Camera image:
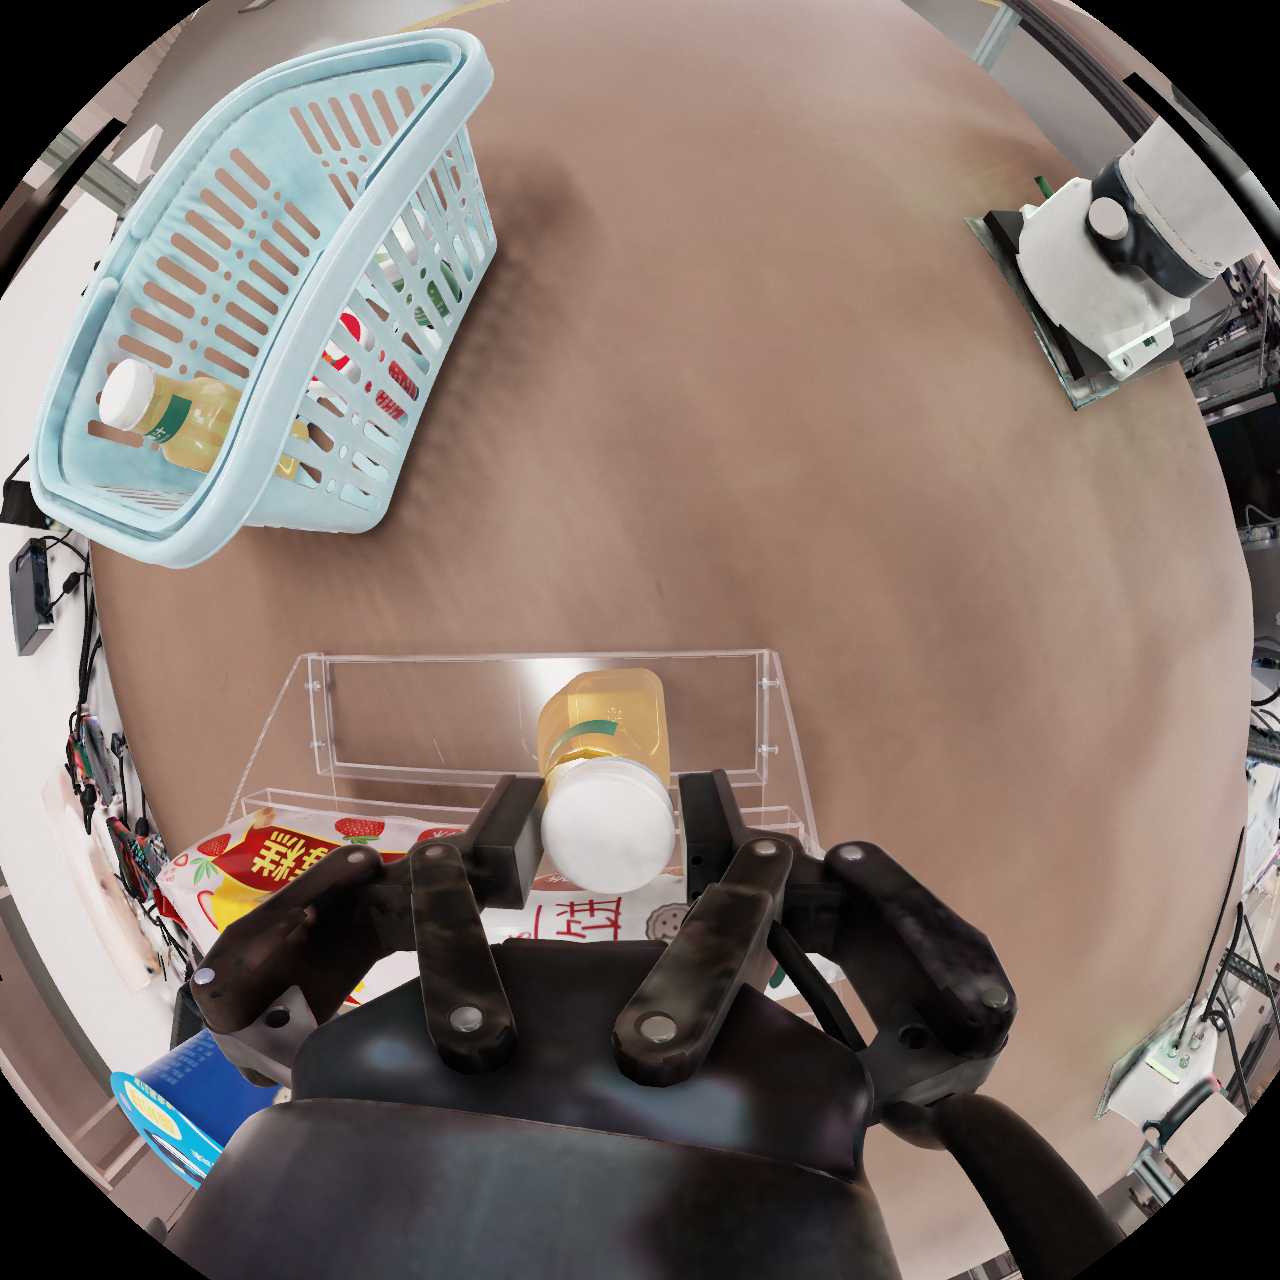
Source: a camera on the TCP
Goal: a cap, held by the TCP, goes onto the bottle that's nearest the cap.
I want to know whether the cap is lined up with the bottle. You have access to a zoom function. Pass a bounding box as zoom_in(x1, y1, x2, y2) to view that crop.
zoom_in(470, 660, 760, 950)
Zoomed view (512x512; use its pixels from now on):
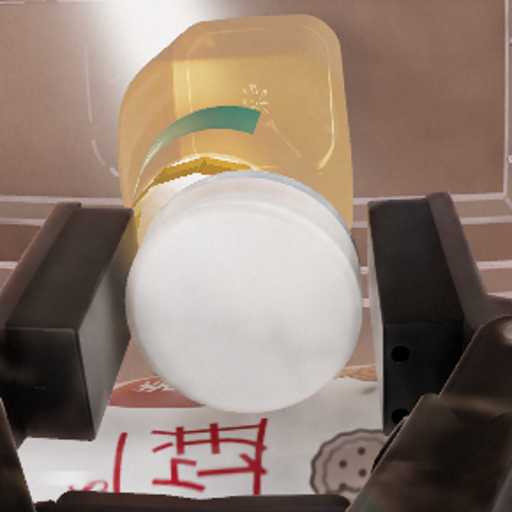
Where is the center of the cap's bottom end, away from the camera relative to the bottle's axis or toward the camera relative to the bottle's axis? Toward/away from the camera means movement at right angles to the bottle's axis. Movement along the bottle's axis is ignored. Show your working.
Leading end at (249, 275), bottle at (204, 258)
Gap along the axis ≈ 8.4 mm
Pushed straight on, it lands at (252, 258)
Its miss has a component of 12.9 px toward the camera
Scale that way ≈ 4.98 px/mm
Offset = 12.9 / 4.98 = 2.6 mm
Final answer: Toward
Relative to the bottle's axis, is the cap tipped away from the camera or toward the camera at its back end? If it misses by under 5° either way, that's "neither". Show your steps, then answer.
If it were straight, the cap would be seen about 22° from end-on
It's seen about 22° from end-on
Its back end leans 22 - 22 = 0°
Final answer: neither
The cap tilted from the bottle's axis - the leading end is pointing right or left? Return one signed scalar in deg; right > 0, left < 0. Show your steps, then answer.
Leading end at (249, 275)
10 mm back along its center line: (245, 297)
If it were straight, that would be at (245, 296)
The difference has a component of 0.5 px right
At about 6.06 px/mm, that's 0.5 / 6.06 = 0.1 mm
Its back end leans asin(0.1 / 10) = 1° that way, so its leading end points left
Final answer: -1
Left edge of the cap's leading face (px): (142, 245)
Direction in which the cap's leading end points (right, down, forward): [0.02, -0.05, 1.00]
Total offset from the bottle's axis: 8.9 mm
